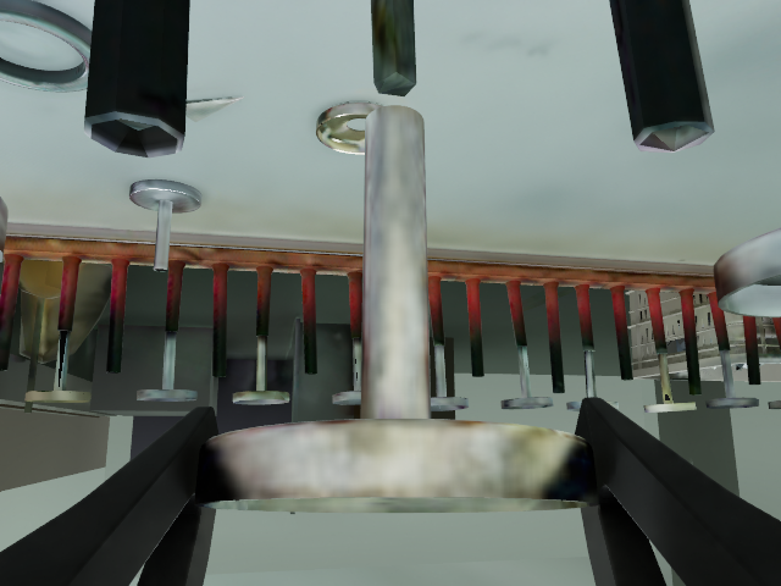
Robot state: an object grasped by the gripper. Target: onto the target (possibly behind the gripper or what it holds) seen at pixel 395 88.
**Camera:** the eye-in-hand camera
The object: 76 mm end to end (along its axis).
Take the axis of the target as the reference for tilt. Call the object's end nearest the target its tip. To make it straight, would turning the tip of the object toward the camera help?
Yes
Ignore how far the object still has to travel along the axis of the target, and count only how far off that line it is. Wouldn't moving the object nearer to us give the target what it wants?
Yes
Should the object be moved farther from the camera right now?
No
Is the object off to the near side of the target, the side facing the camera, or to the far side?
far
